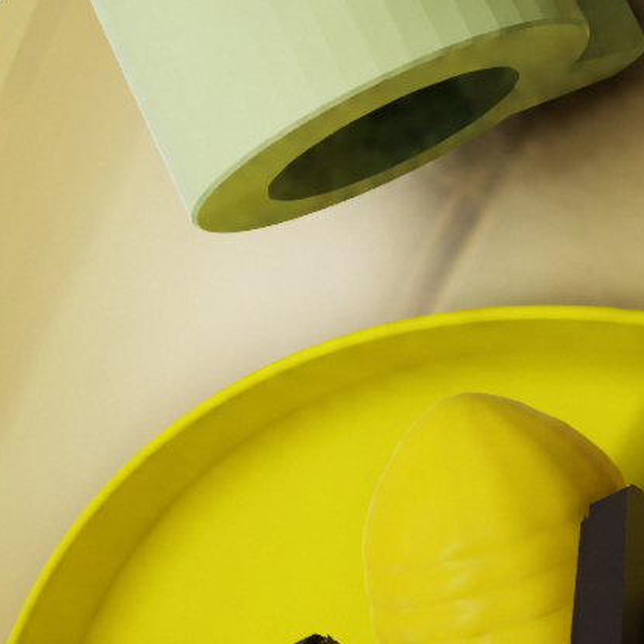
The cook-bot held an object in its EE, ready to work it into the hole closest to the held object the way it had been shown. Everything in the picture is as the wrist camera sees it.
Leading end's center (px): (451, 396)
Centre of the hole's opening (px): (394, 137)
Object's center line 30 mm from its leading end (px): (525, 617)
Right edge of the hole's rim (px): (519, 76)
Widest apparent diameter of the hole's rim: 278 px
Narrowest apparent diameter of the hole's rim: 60 px
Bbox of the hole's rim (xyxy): [268, 66, 518, 200]
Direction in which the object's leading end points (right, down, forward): [-0.32, -0.95, 0.08]
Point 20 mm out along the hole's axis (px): (455, 263)
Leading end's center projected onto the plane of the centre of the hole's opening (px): (334, 152)
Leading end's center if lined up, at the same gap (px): (506, 369)
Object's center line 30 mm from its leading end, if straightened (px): (552, 608)
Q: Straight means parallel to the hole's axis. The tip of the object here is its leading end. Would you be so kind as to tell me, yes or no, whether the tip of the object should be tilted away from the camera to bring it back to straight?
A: Yes
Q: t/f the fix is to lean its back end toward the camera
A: true
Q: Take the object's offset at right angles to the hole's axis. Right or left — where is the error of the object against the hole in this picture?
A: Left
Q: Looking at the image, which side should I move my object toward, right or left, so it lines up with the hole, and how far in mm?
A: Right, 8.3 mm
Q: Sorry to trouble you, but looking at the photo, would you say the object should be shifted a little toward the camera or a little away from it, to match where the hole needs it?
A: away
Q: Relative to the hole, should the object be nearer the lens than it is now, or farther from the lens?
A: Farther
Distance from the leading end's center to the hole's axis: 11.5 mm
